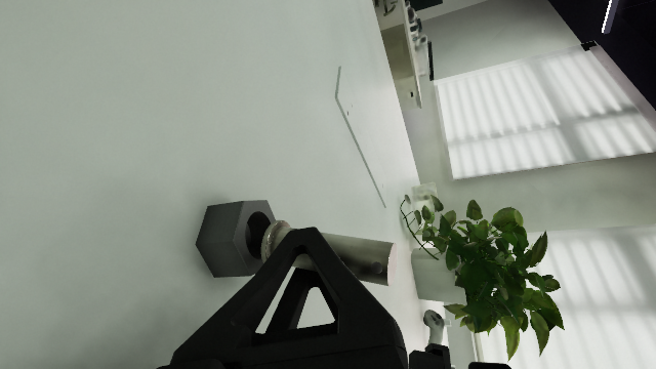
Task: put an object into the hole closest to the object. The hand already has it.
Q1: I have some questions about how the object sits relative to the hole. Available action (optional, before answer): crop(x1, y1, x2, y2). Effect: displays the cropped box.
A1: crop(110, 109, 370, 369)
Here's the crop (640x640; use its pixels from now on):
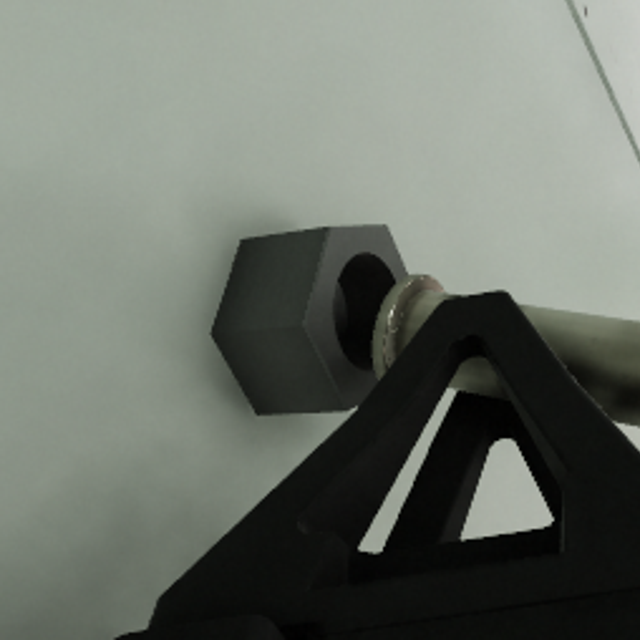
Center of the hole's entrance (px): (369, 311)
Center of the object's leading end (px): (407, 332)
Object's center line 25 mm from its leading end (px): (508, 350)
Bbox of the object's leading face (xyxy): [370, 273, 439, 393]
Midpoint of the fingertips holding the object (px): (487, 335)
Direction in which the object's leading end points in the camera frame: [-0.91, -0.07, 0.41]
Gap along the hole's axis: 0.0103 m
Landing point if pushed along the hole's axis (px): (367, 336)

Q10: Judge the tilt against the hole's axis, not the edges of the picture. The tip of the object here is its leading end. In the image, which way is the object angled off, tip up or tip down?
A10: Tip up

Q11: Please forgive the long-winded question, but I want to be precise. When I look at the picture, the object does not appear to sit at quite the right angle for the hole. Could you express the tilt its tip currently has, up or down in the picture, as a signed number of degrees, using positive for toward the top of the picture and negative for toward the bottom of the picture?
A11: +12°
